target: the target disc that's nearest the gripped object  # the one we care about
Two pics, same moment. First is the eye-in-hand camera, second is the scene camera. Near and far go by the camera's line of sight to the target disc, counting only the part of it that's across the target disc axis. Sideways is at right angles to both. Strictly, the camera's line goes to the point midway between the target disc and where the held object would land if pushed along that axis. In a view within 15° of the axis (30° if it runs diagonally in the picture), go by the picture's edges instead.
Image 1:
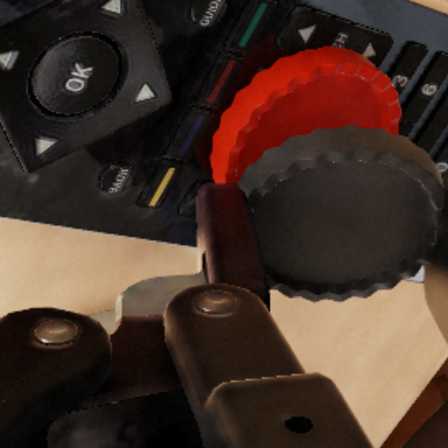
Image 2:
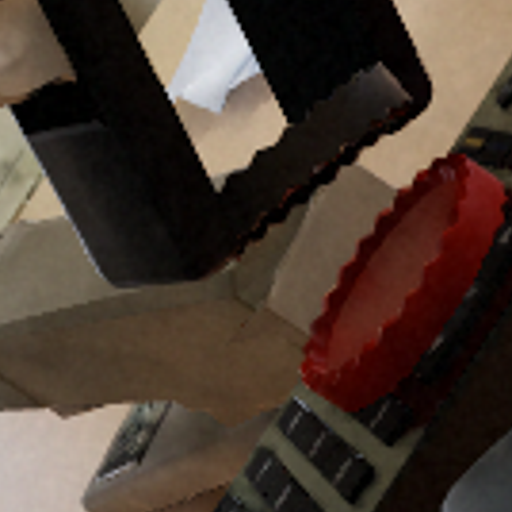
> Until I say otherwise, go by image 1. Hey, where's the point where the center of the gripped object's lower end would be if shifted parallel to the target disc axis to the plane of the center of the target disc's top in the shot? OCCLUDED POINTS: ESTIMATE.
(297, 161)

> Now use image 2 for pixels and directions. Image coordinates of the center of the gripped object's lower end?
(308, 194)

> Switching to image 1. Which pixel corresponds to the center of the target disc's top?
(316, 151)

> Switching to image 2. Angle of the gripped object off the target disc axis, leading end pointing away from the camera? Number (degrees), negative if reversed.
-16

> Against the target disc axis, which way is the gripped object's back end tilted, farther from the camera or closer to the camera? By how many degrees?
Farther, 16°

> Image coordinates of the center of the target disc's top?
(379, 267)

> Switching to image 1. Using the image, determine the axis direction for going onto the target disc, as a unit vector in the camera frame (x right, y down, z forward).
[-0.37, -0.55, 0.75]

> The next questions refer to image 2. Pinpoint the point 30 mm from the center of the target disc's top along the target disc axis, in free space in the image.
(170, 125)

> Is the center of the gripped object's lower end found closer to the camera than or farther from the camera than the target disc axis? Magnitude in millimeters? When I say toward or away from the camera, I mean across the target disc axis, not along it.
Farther, 3 mm

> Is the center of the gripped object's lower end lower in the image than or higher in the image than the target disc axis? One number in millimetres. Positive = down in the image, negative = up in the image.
-2

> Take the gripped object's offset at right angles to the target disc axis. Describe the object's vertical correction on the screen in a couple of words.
Move it down

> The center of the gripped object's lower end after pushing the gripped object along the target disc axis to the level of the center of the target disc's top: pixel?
(385, 247)

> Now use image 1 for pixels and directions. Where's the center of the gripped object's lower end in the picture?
(334, 203)

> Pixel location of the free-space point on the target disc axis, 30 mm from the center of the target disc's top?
(425, 268)

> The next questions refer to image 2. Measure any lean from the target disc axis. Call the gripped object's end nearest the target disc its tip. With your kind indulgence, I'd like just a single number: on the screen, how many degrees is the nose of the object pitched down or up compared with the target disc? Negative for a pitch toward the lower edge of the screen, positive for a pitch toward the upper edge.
-17°

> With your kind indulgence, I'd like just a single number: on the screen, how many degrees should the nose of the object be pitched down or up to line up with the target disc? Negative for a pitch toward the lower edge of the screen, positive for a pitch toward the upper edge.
+17°

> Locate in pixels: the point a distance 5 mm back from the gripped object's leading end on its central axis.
(281, 161)

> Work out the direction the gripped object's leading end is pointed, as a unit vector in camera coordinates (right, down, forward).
[0.63, 0.77, -0.02]

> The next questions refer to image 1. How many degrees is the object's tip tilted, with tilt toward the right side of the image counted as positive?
21°
